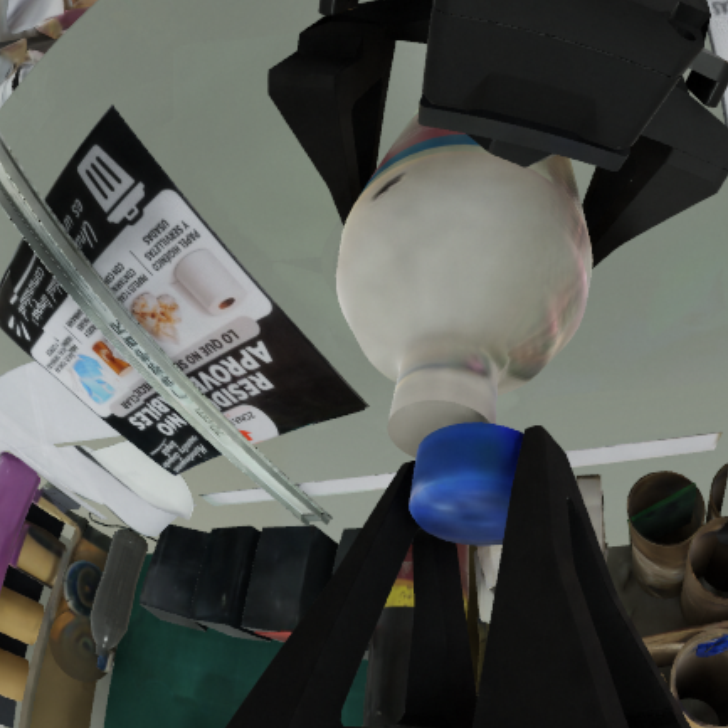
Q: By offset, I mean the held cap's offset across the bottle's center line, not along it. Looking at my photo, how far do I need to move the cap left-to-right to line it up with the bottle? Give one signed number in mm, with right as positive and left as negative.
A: -9.2 mm
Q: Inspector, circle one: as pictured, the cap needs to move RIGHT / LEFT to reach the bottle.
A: Left
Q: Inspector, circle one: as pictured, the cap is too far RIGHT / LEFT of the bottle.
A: Right
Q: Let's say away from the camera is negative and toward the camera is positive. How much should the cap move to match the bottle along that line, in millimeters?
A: +2.1 mm
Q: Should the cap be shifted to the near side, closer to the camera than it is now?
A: Yes
